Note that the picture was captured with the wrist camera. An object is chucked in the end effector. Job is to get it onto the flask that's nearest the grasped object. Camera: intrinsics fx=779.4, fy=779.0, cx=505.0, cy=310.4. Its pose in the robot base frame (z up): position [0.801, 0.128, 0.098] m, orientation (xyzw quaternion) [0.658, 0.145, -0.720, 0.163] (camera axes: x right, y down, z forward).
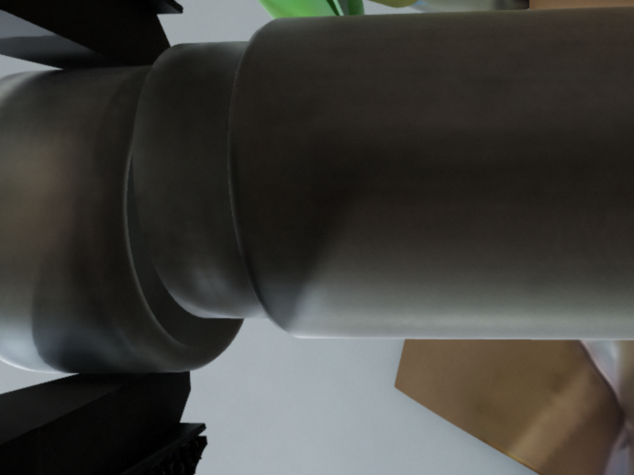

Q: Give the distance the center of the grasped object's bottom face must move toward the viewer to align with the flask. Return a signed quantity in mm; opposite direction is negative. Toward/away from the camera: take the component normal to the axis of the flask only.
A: 2.6
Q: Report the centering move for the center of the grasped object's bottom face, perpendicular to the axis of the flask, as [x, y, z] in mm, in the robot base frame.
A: [0.3, 7.8, 0.0]
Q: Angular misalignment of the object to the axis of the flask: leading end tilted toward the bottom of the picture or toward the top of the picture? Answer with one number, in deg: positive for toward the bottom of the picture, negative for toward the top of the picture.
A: 0
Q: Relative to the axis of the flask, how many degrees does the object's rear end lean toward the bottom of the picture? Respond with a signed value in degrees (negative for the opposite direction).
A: 0
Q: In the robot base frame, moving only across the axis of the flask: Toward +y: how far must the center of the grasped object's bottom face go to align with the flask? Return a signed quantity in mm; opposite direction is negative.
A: 7.8
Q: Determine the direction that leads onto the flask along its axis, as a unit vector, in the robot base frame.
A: [0.00, 0.00, -1.00]
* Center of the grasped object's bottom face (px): (200, 221)
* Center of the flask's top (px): (204, 184)
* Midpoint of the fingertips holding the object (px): (184, 222)
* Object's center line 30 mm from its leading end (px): (63, 223)
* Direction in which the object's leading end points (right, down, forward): [1.00, -0.01, -0.10]
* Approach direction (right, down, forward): [1.00, -0.01, -0.09]
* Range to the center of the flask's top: 17.0 cm
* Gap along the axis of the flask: 2.8 mm
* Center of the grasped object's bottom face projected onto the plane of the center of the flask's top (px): (213, 220)
